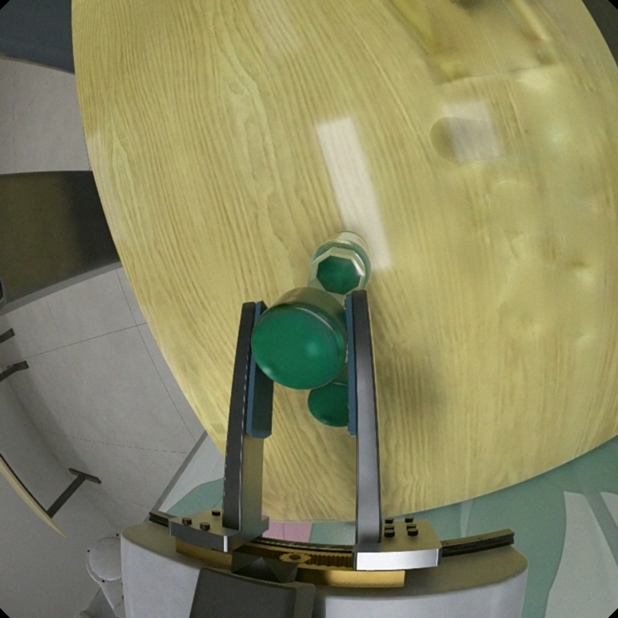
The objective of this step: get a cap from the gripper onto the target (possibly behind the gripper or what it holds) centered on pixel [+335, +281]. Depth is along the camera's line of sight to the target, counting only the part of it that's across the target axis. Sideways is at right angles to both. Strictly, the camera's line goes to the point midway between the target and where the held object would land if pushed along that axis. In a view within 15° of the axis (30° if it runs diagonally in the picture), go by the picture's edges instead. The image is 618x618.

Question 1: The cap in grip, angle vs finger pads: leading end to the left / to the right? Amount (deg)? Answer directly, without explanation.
Left, 0.4 degrees

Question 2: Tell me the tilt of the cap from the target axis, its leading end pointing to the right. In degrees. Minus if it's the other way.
0.2

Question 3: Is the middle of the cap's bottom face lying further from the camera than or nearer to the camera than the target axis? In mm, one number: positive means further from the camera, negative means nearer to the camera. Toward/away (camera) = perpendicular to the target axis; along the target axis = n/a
15.9

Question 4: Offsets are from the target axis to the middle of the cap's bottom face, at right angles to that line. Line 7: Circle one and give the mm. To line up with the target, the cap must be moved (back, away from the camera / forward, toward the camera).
Forward, toward the camera, 15.9 mm

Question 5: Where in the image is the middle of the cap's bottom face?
[308, 325]

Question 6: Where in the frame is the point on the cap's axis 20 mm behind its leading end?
[298, 347]

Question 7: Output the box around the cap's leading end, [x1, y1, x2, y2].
[269, 286, 349, 361]

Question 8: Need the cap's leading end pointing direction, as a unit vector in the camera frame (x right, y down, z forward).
[0.18, -0.33, 0.93]

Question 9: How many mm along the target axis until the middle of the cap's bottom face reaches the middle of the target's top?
25.2 mm

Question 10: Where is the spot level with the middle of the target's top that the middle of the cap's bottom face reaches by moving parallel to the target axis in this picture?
[317, 306]

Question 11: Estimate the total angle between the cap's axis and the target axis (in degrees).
0.2 degrees
